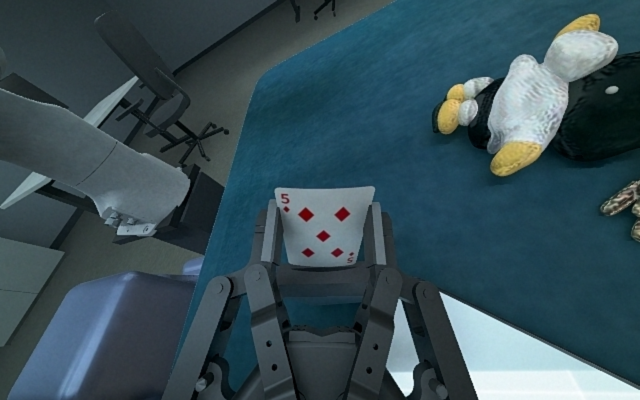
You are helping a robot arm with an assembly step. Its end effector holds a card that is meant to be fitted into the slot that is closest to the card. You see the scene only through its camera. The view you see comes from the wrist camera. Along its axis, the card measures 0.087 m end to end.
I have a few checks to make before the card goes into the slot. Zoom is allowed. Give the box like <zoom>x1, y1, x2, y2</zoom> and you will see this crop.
<zoom>270, 170, 410, 310</zoom>
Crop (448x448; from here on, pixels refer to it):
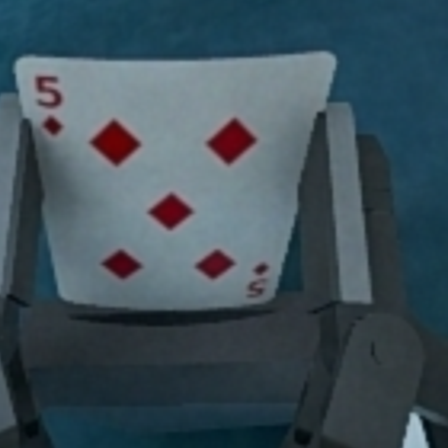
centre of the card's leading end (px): (166, 305)
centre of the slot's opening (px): (173, 318)
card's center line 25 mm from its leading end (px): (169, 253)
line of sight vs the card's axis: 27 deg
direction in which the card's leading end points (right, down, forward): [-0.01, 0.70, 0.71]
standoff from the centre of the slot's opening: 3.3 mm
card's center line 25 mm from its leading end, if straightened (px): (161, 254)
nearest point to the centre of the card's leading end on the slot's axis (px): (172, 313)
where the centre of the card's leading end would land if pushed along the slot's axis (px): (167, 310)

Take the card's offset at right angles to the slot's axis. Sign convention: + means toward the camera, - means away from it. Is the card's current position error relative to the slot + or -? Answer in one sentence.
The error is -.
